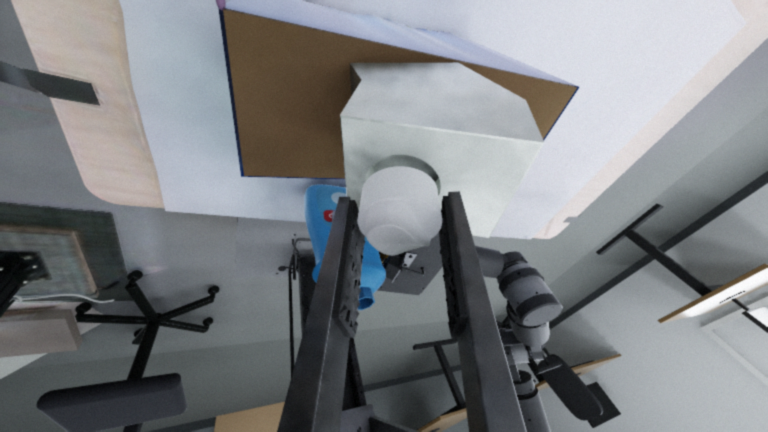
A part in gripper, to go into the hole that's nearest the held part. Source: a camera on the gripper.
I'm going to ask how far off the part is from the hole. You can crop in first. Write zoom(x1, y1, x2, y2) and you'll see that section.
zoom(280, 60, 480, 260)
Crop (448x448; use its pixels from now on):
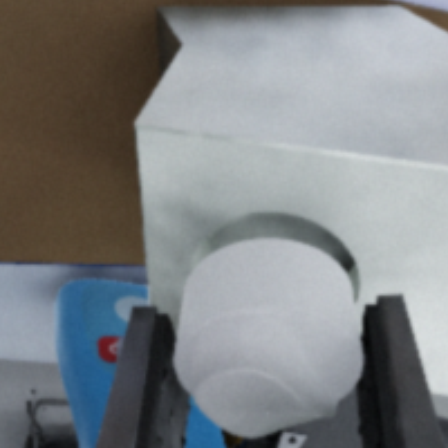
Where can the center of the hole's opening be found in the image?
[273, 284]
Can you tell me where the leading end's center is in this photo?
[267, 302]
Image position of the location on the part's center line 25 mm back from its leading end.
[267, 417]
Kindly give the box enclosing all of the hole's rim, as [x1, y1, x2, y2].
[191, 212, 359, 342]
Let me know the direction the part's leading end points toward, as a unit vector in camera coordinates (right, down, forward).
[0.04, -0.79, 0.62]
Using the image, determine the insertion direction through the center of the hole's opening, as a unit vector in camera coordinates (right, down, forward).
[0.18, -0.73, 0.67]
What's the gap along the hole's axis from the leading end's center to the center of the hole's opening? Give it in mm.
11.3 mm
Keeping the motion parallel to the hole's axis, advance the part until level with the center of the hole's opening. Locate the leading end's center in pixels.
[275, 264]
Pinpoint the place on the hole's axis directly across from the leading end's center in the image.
[266, 322]
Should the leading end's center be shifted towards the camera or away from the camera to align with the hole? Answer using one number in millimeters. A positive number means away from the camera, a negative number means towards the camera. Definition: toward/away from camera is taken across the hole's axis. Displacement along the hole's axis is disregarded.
5.1
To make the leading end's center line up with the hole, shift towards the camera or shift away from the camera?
away
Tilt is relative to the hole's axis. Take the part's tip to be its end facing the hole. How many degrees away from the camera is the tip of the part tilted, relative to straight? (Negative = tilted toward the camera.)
-4°
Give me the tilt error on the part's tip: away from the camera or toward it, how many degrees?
Toward the camera, 4°
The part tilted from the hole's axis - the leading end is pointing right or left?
left
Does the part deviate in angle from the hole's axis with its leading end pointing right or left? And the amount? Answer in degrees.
left, 8°
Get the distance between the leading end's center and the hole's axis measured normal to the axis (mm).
5.1 mm
